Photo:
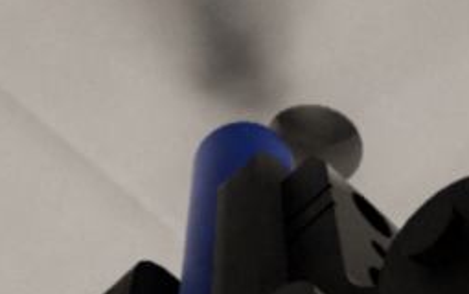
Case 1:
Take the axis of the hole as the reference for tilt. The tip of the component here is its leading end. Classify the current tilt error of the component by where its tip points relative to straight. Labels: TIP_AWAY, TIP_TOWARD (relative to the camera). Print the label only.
TIP_AWAY

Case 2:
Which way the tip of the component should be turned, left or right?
It should be turned to the right.

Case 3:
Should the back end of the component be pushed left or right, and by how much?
Left, 7.5°

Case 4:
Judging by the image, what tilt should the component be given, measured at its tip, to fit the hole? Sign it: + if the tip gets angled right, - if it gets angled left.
7.5°

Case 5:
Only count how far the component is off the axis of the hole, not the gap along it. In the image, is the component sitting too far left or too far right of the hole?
Left

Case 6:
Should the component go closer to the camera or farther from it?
Farther

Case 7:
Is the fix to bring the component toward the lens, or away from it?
Away from the lens, 1.3 mm.

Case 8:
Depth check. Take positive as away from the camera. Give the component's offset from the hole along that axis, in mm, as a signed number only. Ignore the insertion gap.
-1.3
